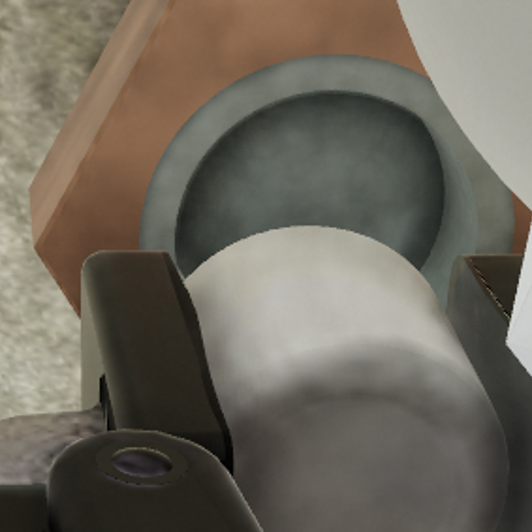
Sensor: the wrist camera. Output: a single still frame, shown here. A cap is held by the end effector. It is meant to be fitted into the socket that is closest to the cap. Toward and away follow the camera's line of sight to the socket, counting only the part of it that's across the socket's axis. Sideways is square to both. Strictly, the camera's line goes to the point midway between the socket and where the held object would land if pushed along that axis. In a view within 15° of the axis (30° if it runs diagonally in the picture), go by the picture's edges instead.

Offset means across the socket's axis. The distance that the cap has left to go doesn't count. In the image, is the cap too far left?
Yes
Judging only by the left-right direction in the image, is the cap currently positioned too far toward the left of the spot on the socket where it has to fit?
Yes
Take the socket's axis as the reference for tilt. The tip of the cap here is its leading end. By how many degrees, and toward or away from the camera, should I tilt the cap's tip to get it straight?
6 degrees, away from the camera.
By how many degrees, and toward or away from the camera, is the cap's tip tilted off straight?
6 degrees, toward the camera.
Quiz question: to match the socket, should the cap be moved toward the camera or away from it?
Toward it
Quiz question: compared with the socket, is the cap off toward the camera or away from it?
Away from it
